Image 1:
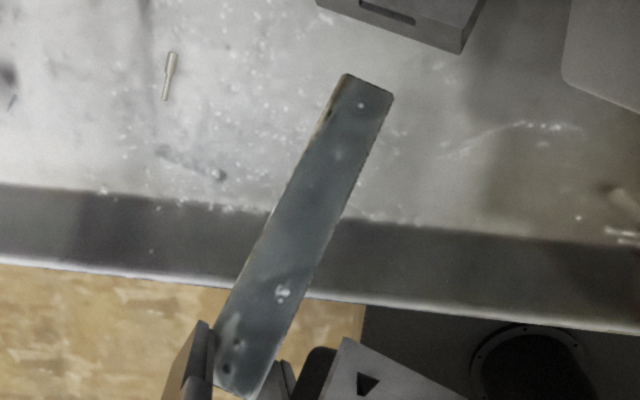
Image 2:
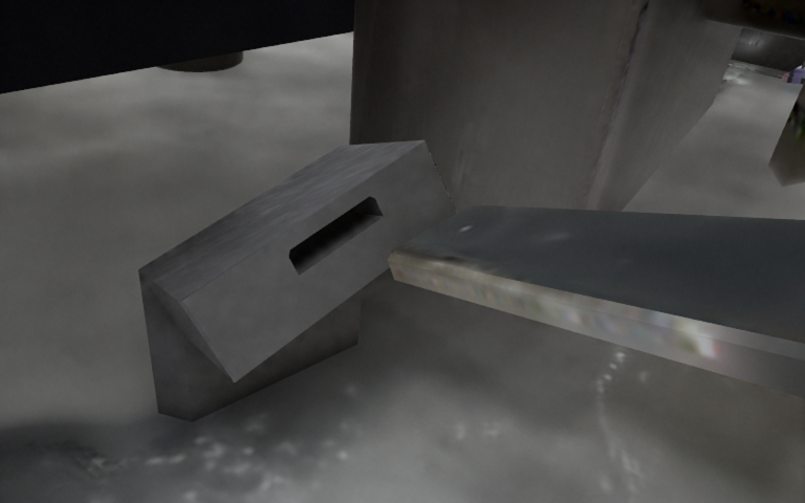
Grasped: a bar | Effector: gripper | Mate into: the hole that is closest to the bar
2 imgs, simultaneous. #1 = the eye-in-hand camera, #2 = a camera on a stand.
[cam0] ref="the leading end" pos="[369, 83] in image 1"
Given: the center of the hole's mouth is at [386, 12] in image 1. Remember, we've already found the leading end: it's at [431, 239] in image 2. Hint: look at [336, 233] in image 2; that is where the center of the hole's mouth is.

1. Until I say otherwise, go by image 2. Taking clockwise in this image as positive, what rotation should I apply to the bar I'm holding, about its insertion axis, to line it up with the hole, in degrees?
-7°
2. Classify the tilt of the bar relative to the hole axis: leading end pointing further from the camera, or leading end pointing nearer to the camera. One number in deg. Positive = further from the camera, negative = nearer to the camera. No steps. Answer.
0
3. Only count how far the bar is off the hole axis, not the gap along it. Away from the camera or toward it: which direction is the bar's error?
Away from the camera.
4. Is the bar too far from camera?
Yes
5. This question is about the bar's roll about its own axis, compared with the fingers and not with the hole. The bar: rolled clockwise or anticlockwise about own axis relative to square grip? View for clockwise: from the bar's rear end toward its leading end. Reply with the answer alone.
Anticlockwise
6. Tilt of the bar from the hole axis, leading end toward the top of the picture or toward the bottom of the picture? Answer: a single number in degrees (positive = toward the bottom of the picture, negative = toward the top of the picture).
1
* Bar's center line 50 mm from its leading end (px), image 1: [315, 197]
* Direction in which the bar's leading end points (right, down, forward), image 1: [0.43, -0.90, 0.07]
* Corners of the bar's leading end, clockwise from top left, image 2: [381, 254], [469, 203], [477, 226], [390, 278]
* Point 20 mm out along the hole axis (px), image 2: [381, 242]
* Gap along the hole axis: 28.7 mm
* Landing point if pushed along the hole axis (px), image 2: [360, 227]
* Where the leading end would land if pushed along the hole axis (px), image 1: [400, 20]
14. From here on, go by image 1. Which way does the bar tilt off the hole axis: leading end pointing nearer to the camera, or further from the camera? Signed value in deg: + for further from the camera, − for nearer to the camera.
1
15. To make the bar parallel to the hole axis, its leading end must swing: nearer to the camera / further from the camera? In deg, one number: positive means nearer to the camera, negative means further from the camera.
1
